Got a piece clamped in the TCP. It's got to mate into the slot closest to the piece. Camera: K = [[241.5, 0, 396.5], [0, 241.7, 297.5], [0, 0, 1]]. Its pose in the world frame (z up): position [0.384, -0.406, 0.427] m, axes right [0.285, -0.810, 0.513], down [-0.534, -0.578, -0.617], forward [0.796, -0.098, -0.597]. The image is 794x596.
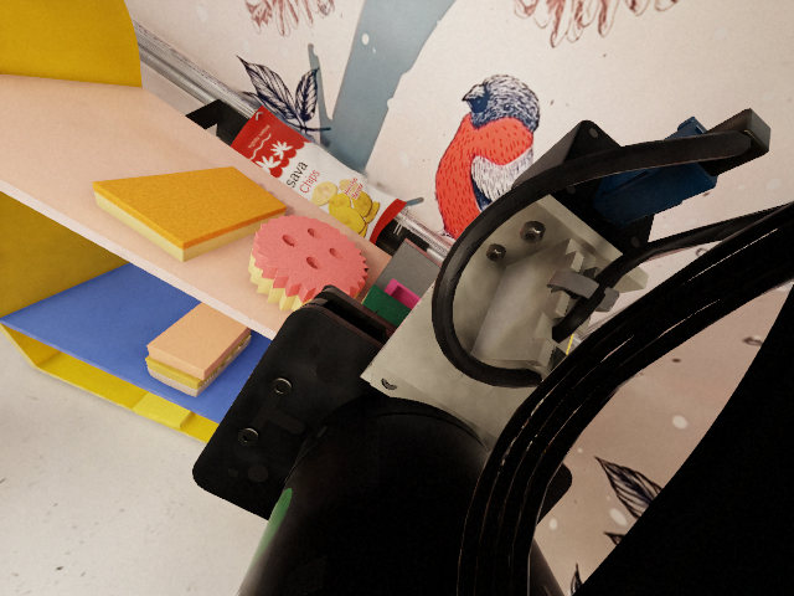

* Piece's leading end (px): [396, 311]
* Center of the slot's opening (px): [419, 313]
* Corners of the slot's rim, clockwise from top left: [398, 285], [454, 325], [440, 341], [385, 302]
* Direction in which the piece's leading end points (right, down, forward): [0.05, -0.31, 0.95]
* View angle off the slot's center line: 21°
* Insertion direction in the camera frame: [0.10, -0.30, 0.95]
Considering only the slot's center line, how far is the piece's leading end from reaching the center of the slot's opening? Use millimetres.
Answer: Unclear at this size: about 0 to 11 mm. A closer look would help.
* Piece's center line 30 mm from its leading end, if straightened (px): [393, 323]
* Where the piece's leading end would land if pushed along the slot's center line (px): [396, 310]
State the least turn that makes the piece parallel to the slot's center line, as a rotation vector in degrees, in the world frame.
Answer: [-1, -1, -2]
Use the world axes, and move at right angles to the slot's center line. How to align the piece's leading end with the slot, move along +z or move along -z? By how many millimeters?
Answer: +z, 10.5 mm
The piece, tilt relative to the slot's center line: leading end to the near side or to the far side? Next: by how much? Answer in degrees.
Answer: 0°
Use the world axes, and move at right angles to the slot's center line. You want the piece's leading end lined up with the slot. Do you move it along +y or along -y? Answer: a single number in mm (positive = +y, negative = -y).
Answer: -20.2
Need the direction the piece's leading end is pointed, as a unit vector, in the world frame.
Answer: [0.94, 0.04, -0.35]
